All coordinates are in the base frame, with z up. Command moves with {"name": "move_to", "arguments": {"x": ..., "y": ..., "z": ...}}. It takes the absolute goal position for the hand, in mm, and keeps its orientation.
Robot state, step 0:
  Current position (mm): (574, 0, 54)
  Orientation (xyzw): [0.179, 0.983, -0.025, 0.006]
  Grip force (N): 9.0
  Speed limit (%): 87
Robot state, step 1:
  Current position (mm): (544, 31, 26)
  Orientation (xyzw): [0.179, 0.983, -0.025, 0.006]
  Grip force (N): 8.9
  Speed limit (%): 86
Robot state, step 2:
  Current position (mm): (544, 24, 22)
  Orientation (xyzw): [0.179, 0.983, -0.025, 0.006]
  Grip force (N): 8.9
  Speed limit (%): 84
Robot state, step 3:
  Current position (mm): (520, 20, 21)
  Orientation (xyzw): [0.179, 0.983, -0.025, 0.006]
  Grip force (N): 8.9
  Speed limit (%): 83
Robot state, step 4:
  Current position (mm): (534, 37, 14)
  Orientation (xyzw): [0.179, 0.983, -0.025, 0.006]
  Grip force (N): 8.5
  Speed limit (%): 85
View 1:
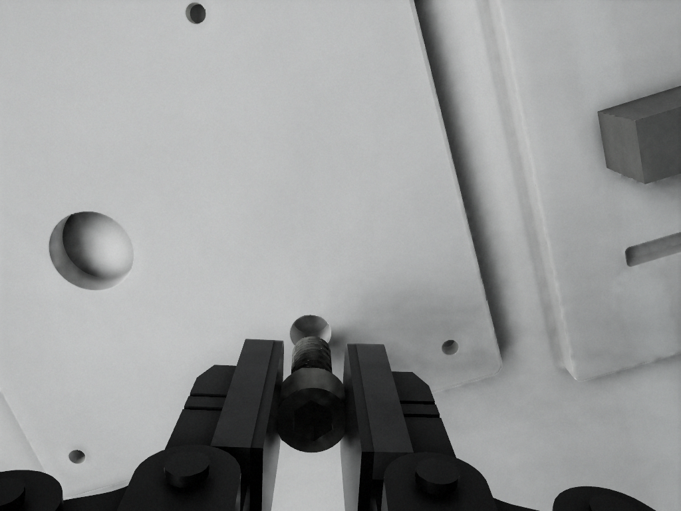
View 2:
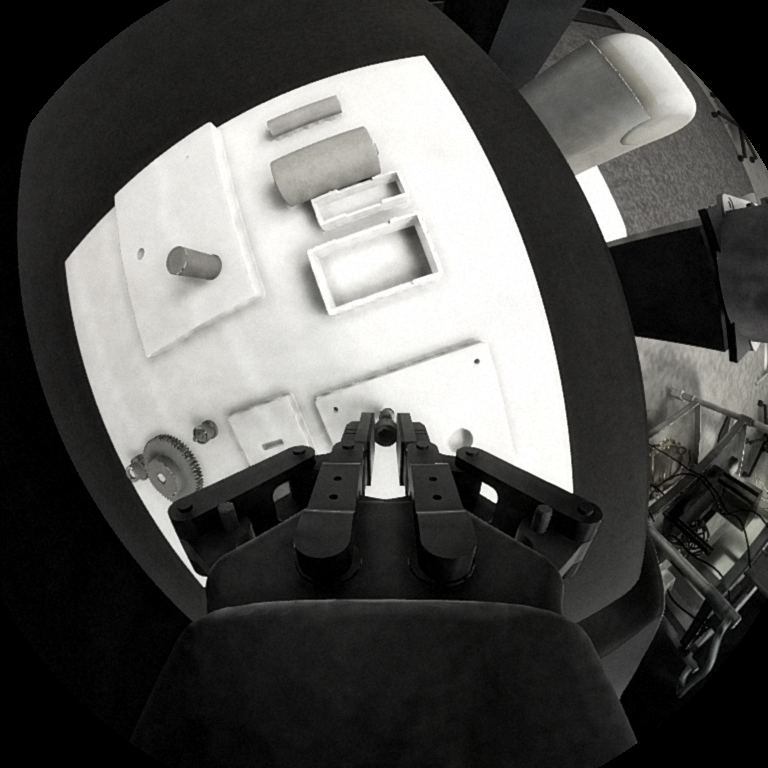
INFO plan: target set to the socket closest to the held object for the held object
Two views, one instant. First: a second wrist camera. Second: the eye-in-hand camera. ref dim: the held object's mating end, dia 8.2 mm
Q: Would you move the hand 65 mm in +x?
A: {"name": "move_to", "arguments": {"x": 599, "y": 37, "z": 14}}

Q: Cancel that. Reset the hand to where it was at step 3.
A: {"name": "move_to", "arguments": {"x": 520, "y": 20, "z": 21}}
